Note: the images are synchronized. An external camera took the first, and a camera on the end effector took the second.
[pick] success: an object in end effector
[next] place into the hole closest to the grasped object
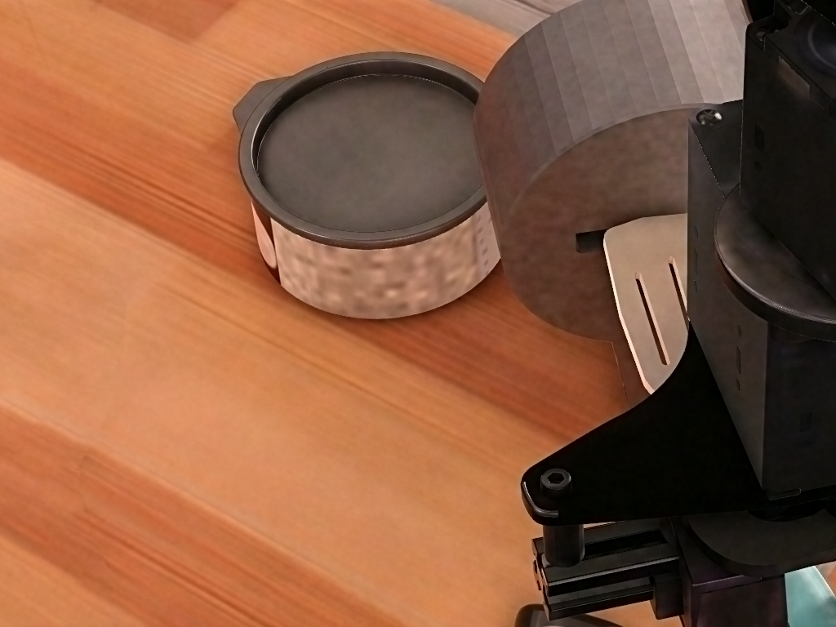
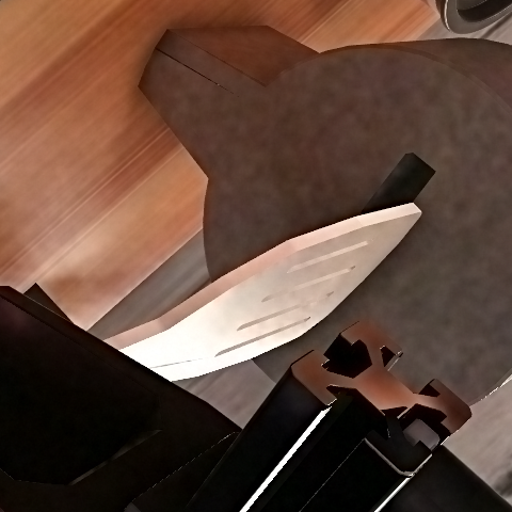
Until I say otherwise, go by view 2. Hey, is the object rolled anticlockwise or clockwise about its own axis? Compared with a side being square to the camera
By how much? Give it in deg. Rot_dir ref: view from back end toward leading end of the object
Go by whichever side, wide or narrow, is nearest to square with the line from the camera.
anticlockwise, 26 degrees

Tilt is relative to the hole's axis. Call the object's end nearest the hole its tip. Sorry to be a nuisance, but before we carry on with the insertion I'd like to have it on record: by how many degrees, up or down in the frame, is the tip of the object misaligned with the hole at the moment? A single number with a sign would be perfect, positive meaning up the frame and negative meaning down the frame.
-2°

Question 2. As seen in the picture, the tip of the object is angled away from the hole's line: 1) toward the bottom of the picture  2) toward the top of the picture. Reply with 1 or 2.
1

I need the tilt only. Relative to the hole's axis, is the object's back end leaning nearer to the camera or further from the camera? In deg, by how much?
further, 1 degree

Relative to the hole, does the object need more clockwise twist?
No.

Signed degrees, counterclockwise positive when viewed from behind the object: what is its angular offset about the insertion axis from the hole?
-5

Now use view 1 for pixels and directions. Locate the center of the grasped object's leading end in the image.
(677, 217)

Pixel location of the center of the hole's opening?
(666, 231)

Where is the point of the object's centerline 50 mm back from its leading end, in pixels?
(734, 400)

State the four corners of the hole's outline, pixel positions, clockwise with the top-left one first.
(575, 233), (758, 207), (756, 228), (575, 254)

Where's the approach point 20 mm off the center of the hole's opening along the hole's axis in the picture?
(687, 299)

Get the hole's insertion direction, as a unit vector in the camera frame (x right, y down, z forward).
[-0.14, -0.73, 0.67]

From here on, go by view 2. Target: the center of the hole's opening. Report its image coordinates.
(358, 244)

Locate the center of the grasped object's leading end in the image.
(367, 268)

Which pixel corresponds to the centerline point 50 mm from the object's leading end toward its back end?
(203, 322)

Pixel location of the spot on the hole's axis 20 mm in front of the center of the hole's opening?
(302, 263)

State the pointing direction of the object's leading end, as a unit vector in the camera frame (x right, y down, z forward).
[0.70, -0.22, 0.68]

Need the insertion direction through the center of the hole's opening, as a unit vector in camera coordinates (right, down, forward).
[0.68, -0.25, 0.69]

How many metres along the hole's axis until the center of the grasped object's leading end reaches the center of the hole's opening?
0.000 m

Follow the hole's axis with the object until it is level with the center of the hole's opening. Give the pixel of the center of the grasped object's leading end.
(368, 267)

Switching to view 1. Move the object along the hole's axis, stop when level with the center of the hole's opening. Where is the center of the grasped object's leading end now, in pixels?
(677, 215)

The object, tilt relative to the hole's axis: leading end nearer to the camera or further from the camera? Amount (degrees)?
nearer, 2 degrees
